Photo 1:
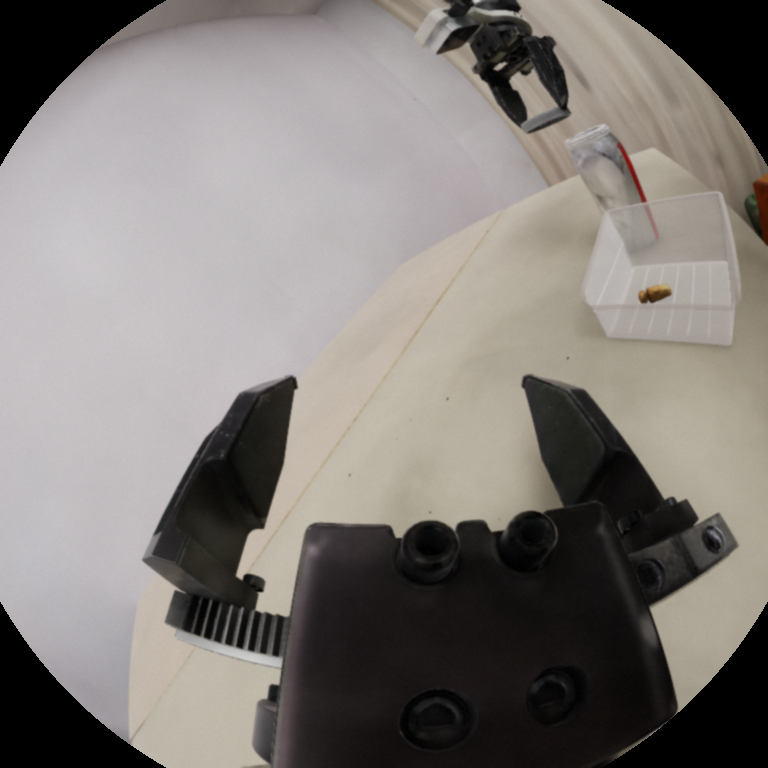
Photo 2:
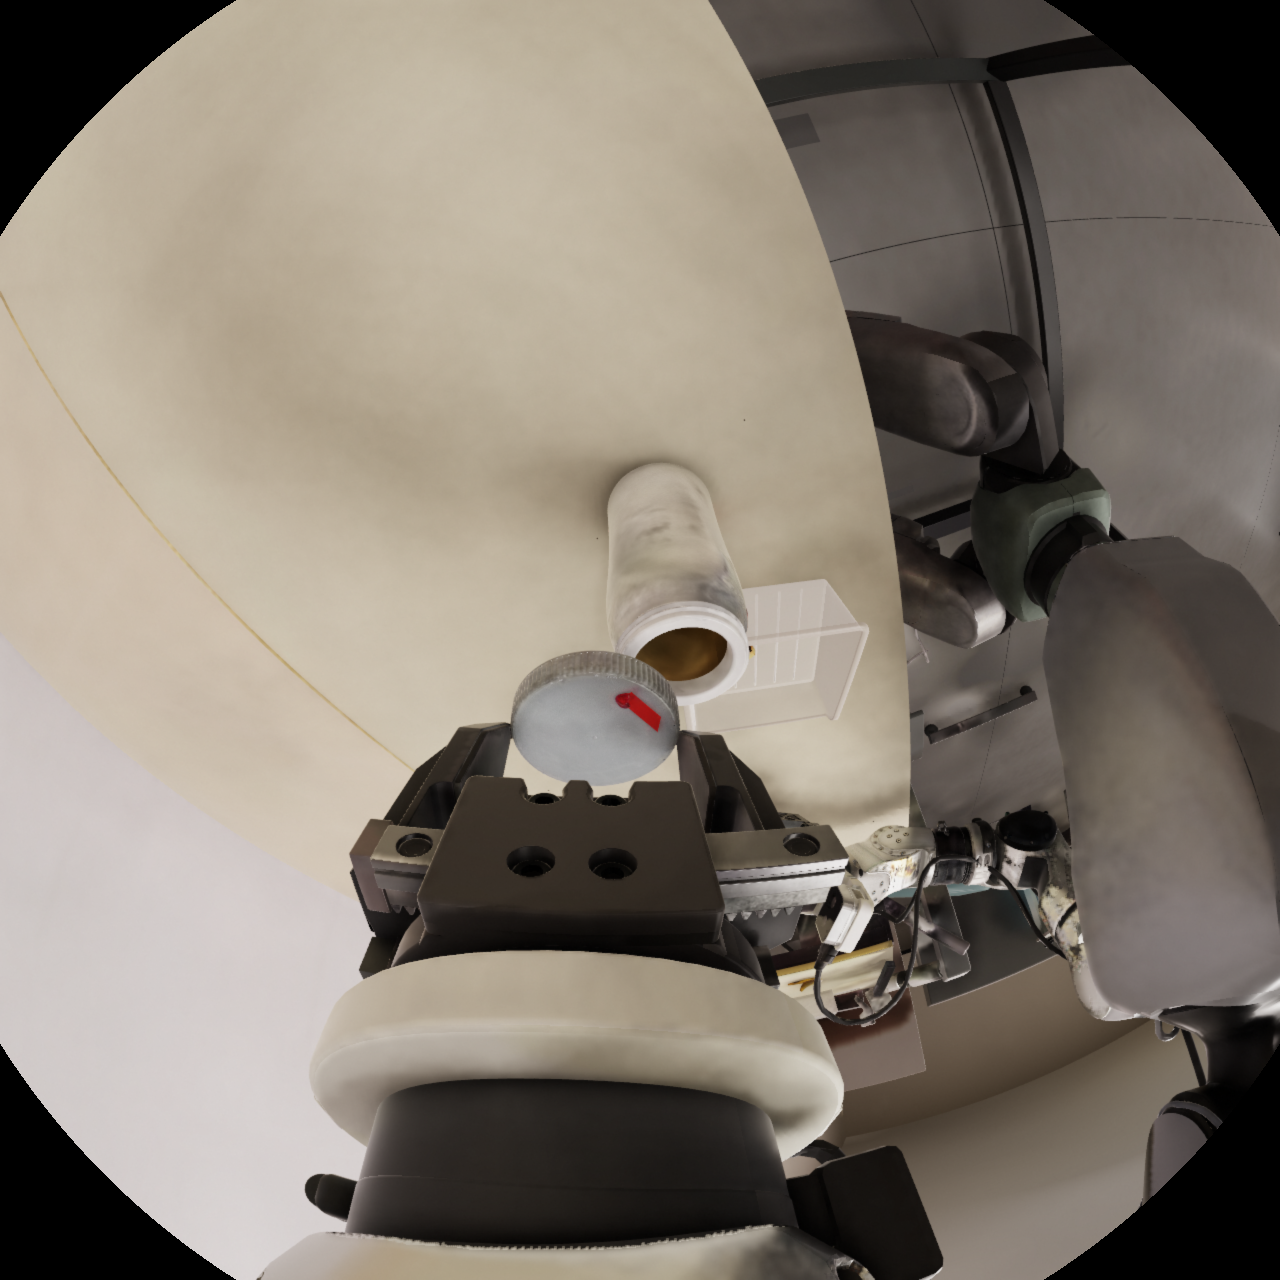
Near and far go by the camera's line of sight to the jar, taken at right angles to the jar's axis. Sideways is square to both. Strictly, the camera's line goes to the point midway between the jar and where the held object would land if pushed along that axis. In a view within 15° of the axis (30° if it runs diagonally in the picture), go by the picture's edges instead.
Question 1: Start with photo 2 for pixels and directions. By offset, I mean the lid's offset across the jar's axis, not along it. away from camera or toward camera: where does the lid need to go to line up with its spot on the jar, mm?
away from camera, 1.7 mm

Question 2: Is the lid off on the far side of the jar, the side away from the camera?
No

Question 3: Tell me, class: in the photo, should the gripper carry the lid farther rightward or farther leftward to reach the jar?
It should carry it farther rightward.

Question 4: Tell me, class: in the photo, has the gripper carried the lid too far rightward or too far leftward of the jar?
It has carried it too far leftward.

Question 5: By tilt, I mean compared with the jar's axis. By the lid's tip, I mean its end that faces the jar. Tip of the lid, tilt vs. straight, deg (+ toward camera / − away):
-6°

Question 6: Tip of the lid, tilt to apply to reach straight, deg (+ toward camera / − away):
6°
